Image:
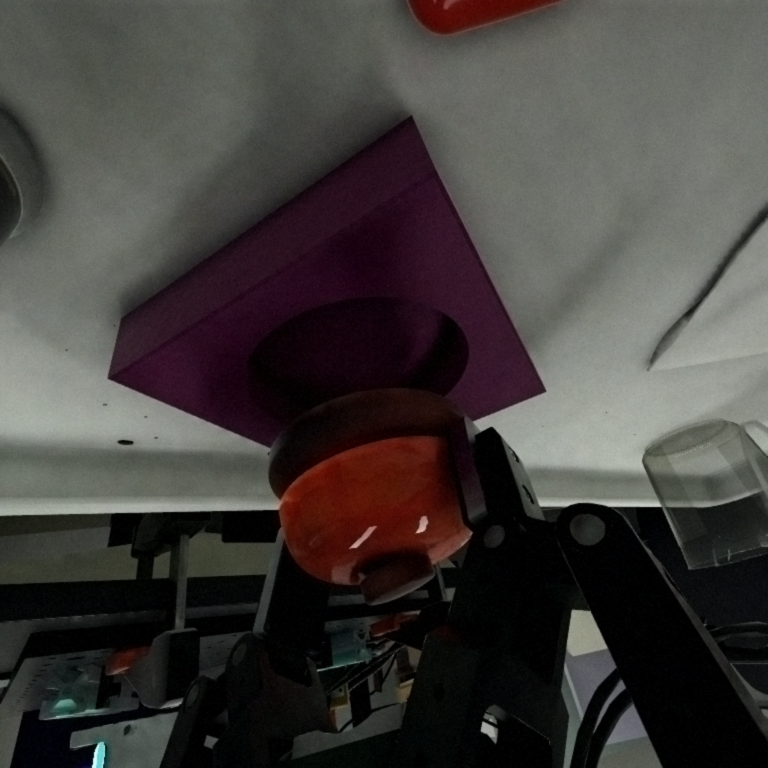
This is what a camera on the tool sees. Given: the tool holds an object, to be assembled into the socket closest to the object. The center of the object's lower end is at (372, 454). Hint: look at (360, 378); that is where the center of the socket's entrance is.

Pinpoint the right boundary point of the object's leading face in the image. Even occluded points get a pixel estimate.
(470, 434)
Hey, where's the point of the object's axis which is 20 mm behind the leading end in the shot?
(383, 506)
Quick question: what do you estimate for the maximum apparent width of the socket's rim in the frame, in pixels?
226
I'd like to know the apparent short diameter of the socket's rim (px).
131
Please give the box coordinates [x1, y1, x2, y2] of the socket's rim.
[244, 297, 468, 432]
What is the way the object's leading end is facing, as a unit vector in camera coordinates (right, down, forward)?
[-0.19, -0.74, 0.65]
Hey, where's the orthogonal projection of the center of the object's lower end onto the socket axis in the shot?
(369, 427)
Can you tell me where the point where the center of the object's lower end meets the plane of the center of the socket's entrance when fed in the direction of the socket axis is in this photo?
(364, 408)
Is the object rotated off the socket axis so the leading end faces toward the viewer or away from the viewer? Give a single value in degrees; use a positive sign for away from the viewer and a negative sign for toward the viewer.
7
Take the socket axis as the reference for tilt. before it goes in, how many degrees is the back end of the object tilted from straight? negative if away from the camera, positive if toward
+7°
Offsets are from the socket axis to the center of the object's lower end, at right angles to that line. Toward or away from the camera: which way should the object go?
Toward the camera
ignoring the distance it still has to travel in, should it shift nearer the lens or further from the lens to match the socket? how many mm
nearer the lens, 20.4 mm
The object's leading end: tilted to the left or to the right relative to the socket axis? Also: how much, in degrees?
2° left
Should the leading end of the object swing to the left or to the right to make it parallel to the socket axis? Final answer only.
Right
